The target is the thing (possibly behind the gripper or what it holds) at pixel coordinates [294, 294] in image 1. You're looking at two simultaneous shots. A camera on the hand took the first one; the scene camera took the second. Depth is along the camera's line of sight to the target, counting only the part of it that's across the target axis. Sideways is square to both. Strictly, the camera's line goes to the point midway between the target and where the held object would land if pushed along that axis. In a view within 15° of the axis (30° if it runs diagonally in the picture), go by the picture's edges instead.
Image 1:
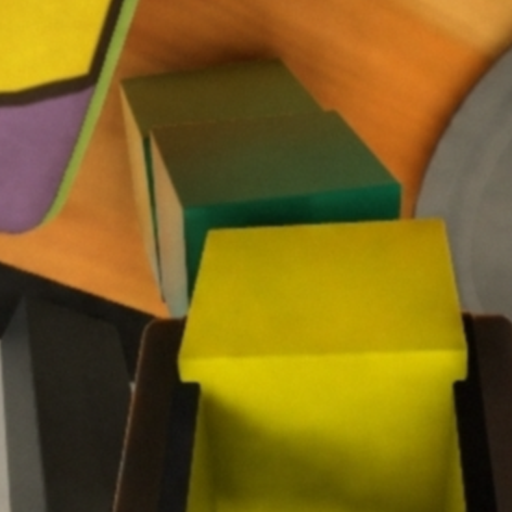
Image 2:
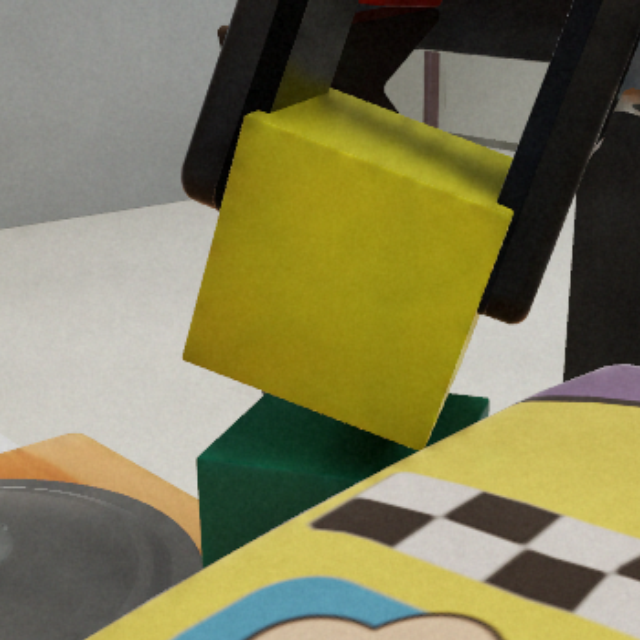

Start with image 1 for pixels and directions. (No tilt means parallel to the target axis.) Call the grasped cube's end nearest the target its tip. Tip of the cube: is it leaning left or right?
Right.
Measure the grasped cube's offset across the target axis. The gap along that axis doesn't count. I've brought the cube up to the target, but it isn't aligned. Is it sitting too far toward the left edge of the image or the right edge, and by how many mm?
The right edge, 2.1 mm
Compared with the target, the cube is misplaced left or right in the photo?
Right
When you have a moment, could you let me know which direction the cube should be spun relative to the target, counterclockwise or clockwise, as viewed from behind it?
Clockwise
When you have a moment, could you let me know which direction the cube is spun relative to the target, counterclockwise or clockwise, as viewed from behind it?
Counterclockwise
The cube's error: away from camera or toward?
Away from the camera.
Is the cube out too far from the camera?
Yes
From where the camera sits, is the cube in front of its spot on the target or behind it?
behind
